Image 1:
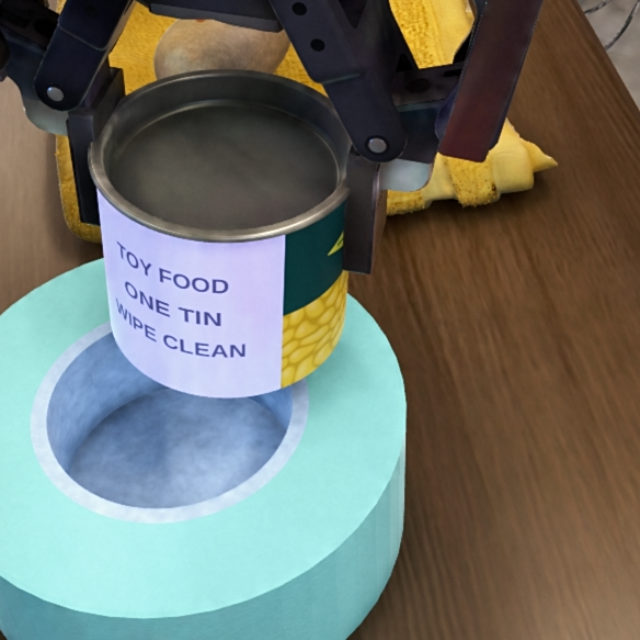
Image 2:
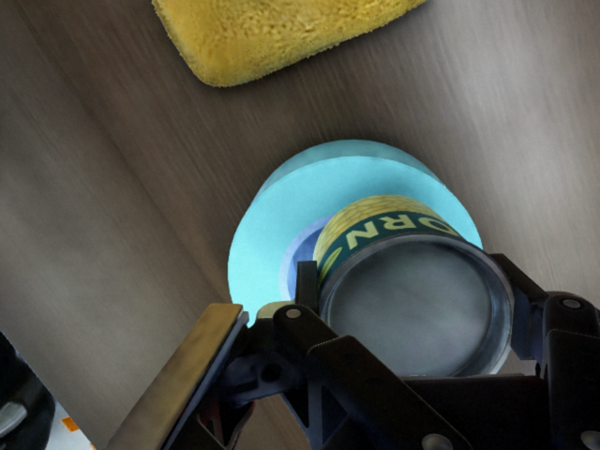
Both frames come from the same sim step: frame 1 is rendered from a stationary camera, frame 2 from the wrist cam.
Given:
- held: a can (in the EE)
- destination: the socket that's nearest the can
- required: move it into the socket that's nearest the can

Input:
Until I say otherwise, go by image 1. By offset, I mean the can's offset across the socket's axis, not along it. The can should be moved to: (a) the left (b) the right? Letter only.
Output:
a
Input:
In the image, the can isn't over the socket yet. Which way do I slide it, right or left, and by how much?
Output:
Left, 19.8 mm
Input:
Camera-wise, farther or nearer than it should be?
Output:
Farther
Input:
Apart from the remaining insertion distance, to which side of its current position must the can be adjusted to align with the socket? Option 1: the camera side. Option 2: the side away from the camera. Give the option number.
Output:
1
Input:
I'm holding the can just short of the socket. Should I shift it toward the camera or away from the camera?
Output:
I should shift it toward the camera.
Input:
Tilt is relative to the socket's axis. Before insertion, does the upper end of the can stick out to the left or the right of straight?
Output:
right
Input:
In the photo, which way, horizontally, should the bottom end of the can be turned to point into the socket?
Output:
Right
